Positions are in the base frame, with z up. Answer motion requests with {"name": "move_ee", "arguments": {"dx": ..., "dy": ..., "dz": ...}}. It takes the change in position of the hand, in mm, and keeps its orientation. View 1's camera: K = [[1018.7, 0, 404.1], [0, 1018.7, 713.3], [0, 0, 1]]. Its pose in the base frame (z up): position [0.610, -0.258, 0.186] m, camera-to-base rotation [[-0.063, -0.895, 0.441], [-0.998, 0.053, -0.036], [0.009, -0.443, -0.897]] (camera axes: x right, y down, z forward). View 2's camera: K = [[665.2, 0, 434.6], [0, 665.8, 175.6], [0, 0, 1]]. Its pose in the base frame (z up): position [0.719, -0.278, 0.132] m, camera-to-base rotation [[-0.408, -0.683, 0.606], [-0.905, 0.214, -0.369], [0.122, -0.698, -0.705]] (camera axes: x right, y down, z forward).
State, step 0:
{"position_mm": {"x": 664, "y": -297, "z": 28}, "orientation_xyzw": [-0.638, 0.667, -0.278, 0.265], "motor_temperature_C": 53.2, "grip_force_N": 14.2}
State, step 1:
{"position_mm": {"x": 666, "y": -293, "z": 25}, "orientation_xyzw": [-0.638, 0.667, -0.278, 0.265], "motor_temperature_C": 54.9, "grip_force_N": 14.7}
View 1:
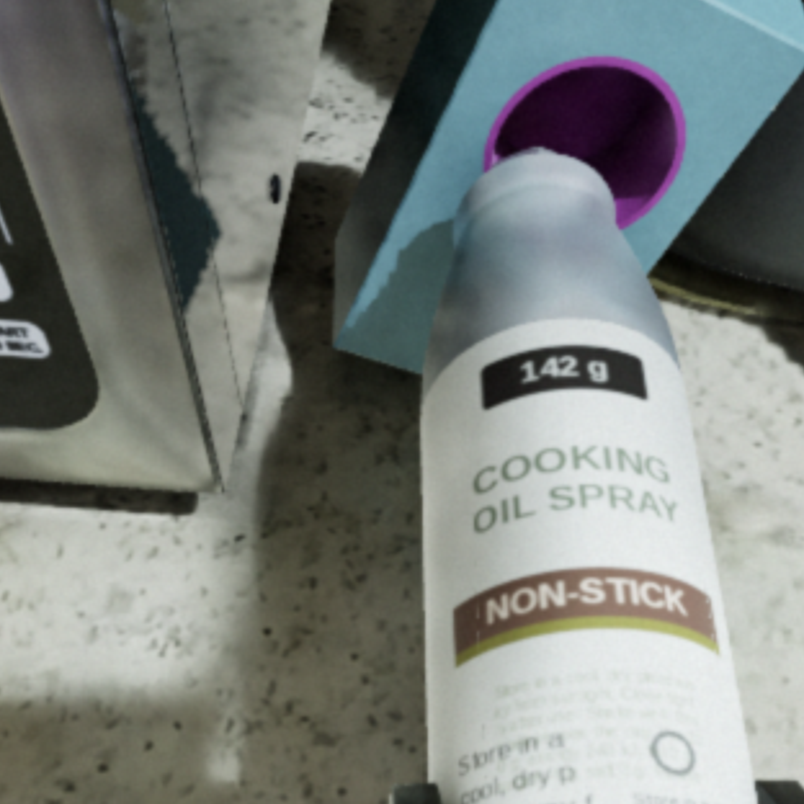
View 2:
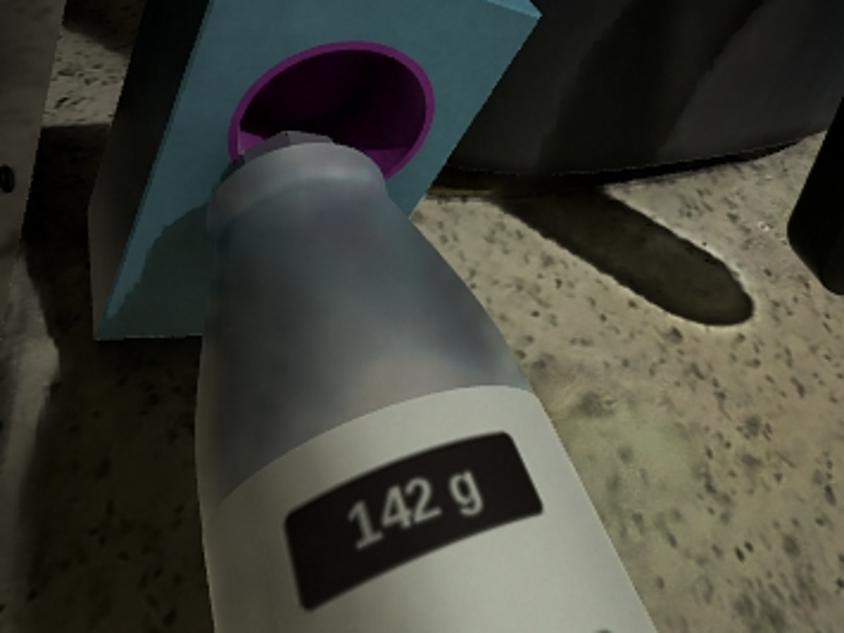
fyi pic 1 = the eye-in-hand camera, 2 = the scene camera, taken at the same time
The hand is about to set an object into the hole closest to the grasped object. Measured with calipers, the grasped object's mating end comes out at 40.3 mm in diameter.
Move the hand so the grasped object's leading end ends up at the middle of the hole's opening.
{"name": "move_ee", "arguments": {"dx": 2, "dy": -11, "dz": 8}}
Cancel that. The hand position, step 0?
{"x": 664, "y": -297, "z": 28}
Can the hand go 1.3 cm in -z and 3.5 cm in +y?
{"name": "move_ee", "arguments": {"dx": 0, "dy": 35, "dz": -13}}
